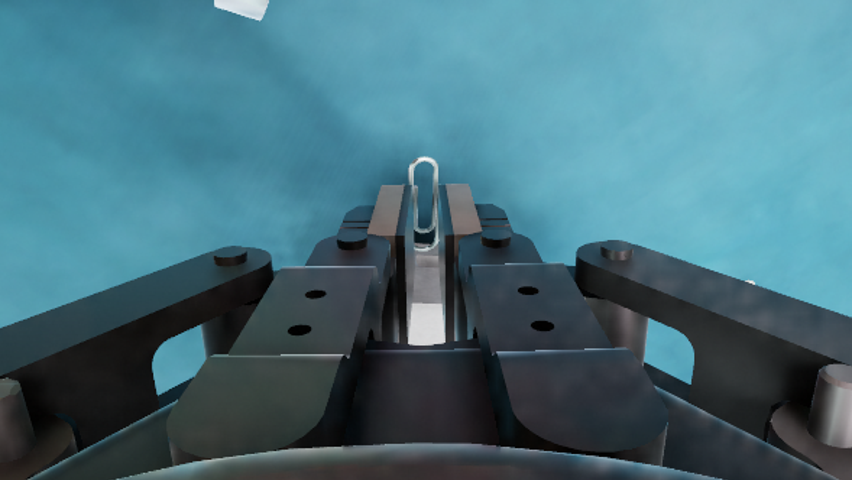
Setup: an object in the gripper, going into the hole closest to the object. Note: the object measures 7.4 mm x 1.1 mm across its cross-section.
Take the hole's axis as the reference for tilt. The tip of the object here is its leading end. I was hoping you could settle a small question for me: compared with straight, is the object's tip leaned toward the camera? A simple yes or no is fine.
Yes
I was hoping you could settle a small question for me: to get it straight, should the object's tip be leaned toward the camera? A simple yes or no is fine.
No
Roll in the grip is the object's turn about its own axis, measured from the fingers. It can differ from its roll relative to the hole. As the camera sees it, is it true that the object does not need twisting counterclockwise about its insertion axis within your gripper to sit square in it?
Yes
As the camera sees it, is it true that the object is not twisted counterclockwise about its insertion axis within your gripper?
No
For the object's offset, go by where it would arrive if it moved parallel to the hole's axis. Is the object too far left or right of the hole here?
left
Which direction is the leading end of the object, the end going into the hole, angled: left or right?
right
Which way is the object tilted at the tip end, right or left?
Right
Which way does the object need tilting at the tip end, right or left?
Left
